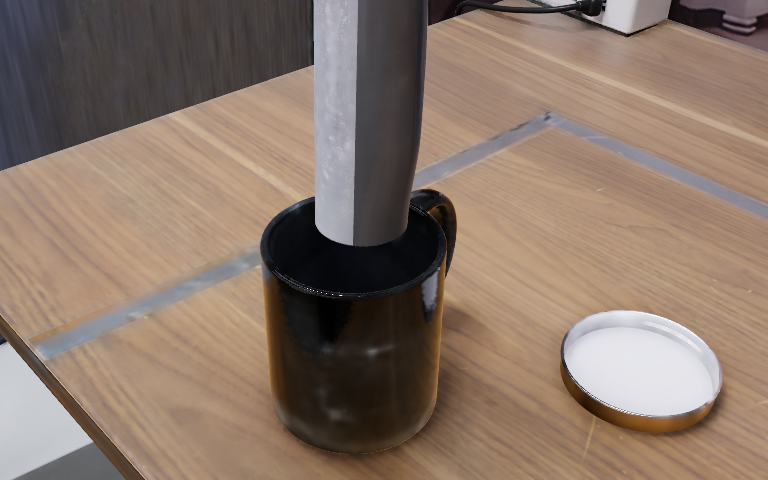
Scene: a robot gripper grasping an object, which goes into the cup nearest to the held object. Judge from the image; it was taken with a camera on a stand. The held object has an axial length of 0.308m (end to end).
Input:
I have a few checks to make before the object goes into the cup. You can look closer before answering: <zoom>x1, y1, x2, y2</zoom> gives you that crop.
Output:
<zoom>170, 0, 590, 420</zoom>
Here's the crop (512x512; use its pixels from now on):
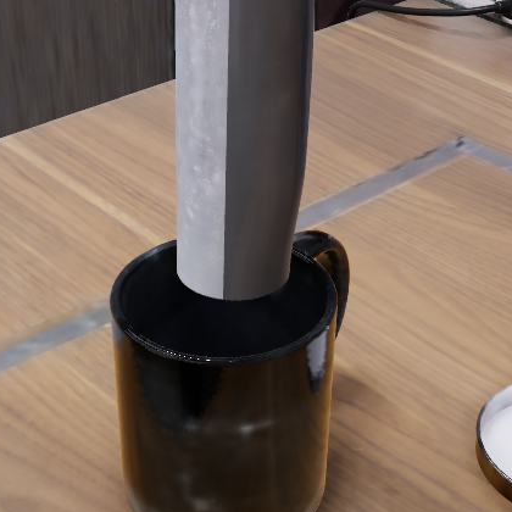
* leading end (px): [233, 271]
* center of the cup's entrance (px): [224, 291]
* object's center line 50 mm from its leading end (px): [236, 160]
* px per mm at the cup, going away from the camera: 1.4
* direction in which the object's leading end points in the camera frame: [-0.04, 0.84, 0.55]
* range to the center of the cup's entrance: 44.9 cm
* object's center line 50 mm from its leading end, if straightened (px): [233, 162]
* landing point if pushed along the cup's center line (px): [233, 281]
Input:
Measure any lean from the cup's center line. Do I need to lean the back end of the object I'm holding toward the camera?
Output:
Yes.
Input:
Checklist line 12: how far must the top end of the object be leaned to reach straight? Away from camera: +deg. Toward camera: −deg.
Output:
-2°
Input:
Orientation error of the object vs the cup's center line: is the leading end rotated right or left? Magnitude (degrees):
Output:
left, 1°
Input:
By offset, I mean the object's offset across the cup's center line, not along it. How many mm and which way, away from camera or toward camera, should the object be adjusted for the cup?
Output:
7.4 mm toward the camera.
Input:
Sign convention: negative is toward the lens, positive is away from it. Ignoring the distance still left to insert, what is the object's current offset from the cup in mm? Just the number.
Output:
7.4
